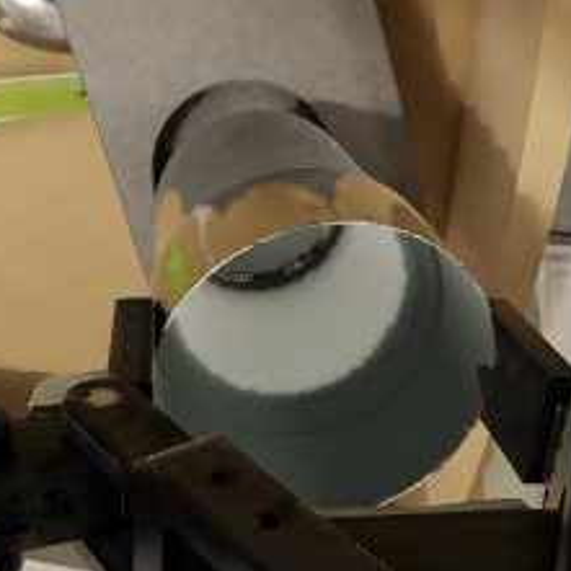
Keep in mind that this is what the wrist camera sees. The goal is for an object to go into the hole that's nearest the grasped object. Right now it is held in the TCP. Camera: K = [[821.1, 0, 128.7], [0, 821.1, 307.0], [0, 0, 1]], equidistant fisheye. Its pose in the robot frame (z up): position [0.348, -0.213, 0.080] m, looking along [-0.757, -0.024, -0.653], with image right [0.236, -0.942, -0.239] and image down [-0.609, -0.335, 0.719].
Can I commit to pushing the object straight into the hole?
No. Tilt the object's tail end 6 degrees to the left and 8 degrees toward the top of the picture, pivoting on its leading end. Move the object 2.0 mm to the left and 3.4 mm toward the top of the picture. Then slide it straight in.

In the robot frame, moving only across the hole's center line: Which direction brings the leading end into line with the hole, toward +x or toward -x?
+x

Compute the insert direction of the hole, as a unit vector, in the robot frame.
[-0.47, 0.00, -0.88]

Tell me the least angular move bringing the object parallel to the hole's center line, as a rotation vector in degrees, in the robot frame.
[-7, 5, 4]

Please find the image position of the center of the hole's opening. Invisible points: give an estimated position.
(245, 173)

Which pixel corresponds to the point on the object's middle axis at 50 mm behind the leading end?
(284, 276)

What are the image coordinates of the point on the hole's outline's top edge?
(248, 79)

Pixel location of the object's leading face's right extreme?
(340, 200)

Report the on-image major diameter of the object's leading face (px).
176 px

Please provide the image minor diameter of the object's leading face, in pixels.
162 px

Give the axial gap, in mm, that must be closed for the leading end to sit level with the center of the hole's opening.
Can't tell exactly from nearly end-on: about 19 to 46 mm. A side view would help.

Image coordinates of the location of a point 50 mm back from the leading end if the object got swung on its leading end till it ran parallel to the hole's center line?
(263, 249)

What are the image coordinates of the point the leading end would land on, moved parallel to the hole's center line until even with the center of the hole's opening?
(251, 184)

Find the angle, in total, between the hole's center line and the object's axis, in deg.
10 degrees
